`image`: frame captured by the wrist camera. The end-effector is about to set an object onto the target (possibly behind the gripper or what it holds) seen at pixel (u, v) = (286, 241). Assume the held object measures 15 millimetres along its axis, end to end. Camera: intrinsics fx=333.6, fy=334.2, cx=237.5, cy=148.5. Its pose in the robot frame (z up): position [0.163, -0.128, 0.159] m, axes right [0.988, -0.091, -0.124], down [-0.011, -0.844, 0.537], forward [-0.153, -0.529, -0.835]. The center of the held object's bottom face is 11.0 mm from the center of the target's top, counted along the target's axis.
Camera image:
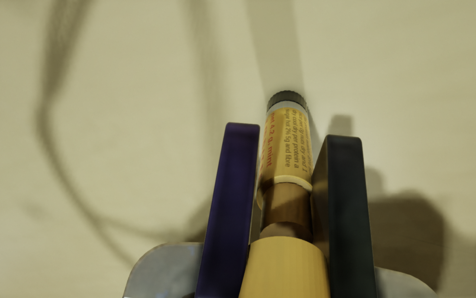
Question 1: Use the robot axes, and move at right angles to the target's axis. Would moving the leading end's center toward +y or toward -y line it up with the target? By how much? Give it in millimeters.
-y, 6.5 mm
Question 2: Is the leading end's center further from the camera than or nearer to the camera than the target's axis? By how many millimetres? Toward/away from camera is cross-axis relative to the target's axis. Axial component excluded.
Nearer, 6.5 mm
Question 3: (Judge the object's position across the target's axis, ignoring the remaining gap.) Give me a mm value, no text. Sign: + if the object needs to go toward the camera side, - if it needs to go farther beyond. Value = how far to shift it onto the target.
-6.5
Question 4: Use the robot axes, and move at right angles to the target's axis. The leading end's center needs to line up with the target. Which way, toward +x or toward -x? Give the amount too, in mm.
+x, 0.4 mm
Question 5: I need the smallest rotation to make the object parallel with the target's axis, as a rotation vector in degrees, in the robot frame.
[-3, 1, 0]
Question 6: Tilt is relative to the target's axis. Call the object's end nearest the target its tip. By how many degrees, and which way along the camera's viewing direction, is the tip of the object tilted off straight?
3° toward the camera
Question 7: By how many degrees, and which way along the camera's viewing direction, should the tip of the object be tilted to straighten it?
3° away from the camera
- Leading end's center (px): (283, 263)
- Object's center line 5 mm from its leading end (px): (282, 289)
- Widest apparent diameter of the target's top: 55 px
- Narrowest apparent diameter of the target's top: 37 px
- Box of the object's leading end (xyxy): [240, 234, 328, 288]
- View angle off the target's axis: 48°
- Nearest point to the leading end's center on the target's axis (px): (286, 286)
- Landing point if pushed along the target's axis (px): (283, 218)
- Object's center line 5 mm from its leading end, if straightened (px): (283, 288)
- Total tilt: 3°
